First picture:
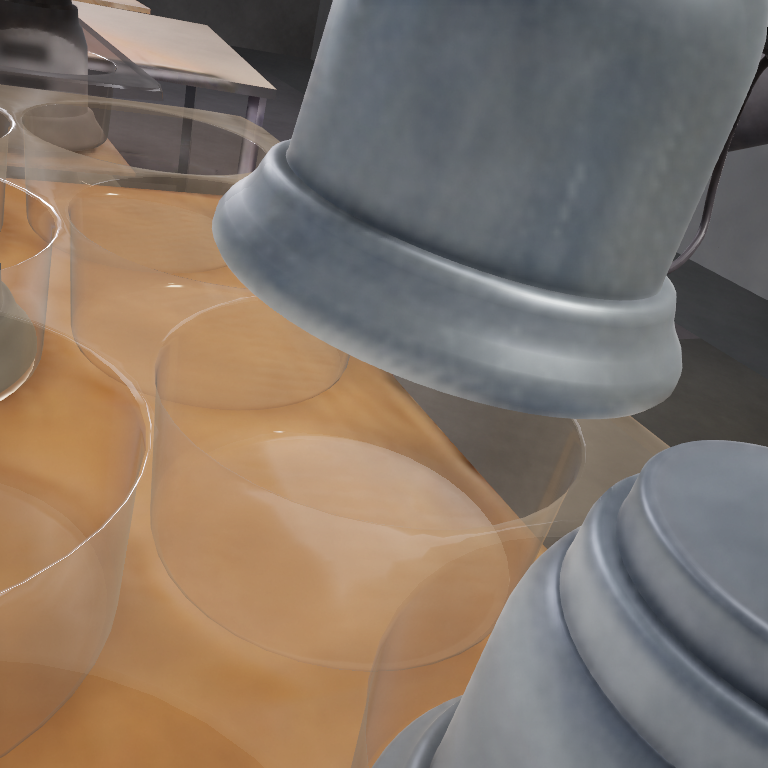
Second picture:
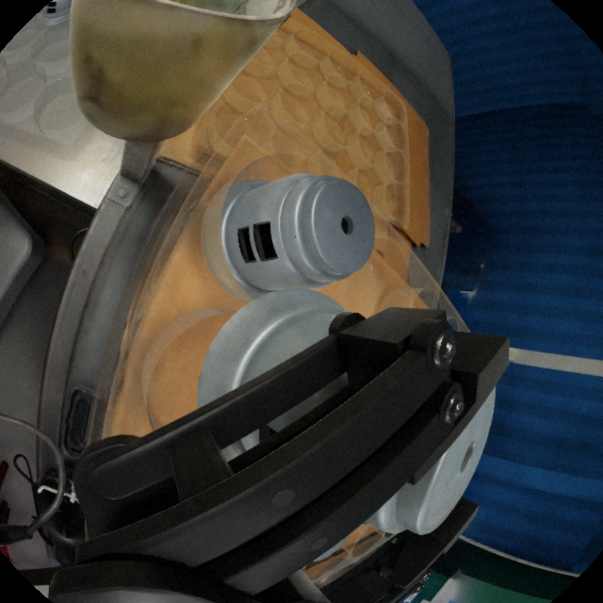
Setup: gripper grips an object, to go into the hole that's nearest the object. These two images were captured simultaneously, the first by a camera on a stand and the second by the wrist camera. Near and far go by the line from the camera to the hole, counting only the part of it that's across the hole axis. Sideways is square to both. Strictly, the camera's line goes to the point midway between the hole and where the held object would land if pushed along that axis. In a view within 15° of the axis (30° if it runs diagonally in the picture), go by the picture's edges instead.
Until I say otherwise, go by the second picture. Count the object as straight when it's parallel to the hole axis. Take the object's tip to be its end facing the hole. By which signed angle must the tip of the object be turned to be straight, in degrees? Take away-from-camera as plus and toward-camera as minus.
-5°
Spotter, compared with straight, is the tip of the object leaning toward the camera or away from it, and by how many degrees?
Away from the camera, 5°
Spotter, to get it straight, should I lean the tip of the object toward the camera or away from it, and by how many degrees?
Toward the camera, 5°
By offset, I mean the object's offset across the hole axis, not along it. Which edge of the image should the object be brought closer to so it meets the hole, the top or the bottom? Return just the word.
bottom
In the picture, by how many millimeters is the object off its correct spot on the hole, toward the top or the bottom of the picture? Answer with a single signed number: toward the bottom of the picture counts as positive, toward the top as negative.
-21.8 mm
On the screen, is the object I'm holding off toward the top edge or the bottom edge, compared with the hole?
top
